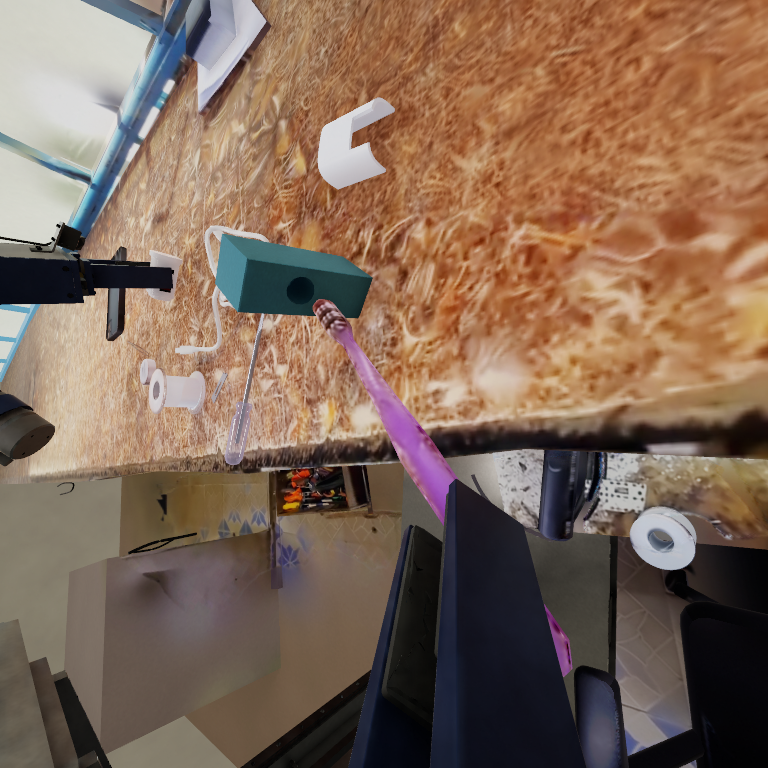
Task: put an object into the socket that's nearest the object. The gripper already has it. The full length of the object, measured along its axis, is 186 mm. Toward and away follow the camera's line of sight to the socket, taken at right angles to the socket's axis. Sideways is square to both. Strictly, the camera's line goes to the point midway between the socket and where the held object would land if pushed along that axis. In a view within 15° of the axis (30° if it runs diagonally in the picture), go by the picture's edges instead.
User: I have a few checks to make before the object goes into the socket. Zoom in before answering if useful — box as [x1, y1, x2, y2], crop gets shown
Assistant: [250, 220, 390, 360]
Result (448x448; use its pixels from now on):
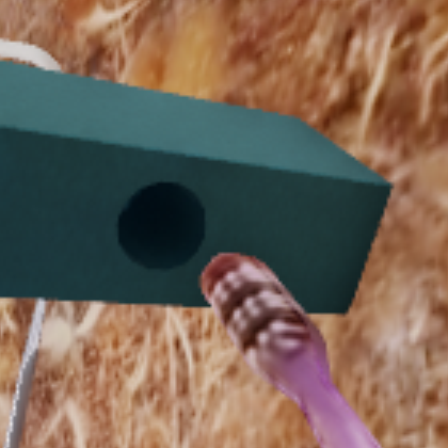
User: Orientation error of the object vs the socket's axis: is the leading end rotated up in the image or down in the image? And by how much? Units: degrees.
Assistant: Up, 9°
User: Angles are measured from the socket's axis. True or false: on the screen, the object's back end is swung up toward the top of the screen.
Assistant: False
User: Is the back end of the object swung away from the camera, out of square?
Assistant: No
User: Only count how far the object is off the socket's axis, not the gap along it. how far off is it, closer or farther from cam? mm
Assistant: closer, 3 mm
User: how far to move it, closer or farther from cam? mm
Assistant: farther, 3 mm
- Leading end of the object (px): (228, 268)
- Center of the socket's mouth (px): (162, 228)
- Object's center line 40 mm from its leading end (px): (318, 404)
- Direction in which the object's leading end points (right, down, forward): [-0.46, -0.66, 0.60]
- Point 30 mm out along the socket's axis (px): (240, 301)
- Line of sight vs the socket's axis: 37°
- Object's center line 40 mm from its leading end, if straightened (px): (353, 381)
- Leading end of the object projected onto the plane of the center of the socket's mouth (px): (163, 210)
